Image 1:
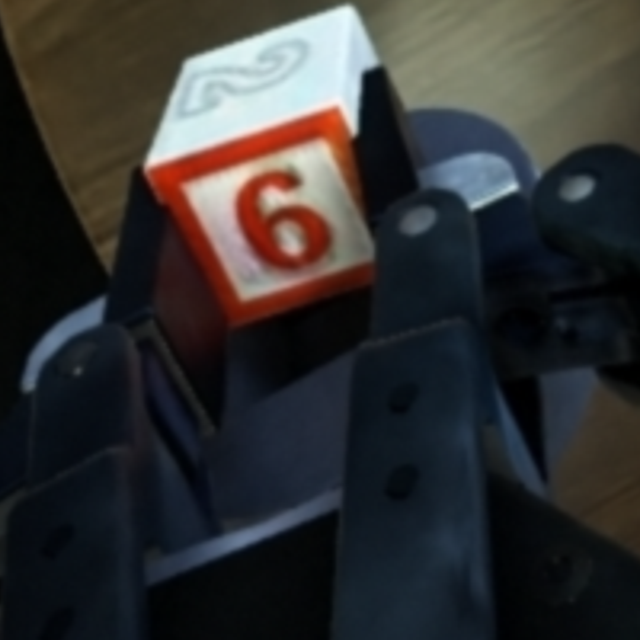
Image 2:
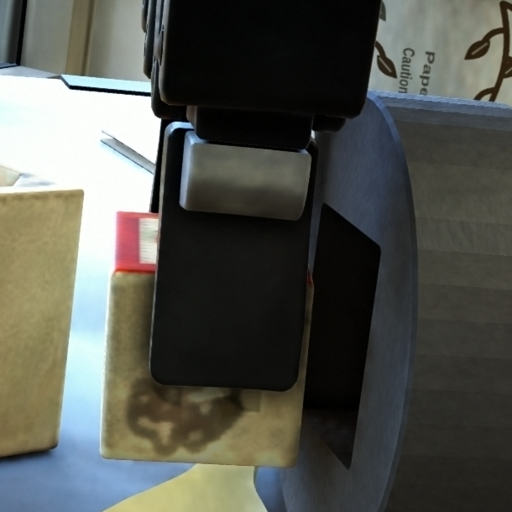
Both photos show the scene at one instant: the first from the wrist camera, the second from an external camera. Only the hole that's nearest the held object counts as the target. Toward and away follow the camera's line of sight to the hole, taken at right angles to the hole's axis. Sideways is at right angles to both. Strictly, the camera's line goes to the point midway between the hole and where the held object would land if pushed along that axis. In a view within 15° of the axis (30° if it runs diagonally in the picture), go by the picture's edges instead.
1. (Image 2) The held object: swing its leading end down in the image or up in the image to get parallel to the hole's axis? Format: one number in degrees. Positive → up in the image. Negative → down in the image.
0
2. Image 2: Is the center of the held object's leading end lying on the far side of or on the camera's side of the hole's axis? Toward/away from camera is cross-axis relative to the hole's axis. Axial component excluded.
far side
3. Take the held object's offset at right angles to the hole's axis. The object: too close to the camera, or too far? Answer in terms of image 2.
Too far
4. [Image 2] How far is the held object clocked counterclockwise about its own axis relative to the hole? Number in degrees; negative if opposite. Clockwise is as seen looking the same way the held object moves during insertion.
-7
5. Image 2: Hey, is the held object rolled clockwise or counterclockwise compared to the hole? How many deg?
7° clockwise
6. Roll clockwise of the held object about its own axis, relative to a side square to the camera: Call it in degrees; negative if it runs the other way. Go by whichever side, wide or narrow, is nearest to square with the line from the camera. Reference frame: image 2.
22
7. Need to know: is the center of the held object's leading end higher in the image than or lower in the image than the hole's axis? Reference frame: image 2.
lower
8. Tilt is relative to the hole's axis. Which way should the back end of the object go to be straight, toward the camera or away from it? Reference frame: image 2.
Toward the camera, by 10°.
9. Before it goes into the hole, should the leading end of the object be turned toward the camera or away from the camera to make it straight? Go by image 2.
away
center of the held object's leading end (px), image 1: (329, 234)
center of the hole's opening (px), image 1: (322, 280)
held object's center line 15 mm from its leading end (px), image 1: (293, 157)
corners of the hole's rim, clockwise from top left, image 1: (232, 258), (404, 161), (431, 306), (226, 420)
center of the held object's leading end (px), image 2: (299, 342)
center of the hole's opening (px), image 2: (335, 331)
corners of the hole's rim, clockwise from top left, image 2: (322, 197), (381, 248), (349, 475), (294, 406)
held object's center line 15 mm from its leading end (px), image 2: (201, 337)
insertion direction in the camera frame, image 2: [0.95, 0.06, 0.30]
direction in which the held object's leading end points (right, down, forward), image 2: [0.99, 0.06, 0.13]
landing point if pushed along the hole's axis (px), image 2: (326, 344)
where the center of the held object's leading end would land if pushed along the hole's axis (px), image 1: (344, 254)
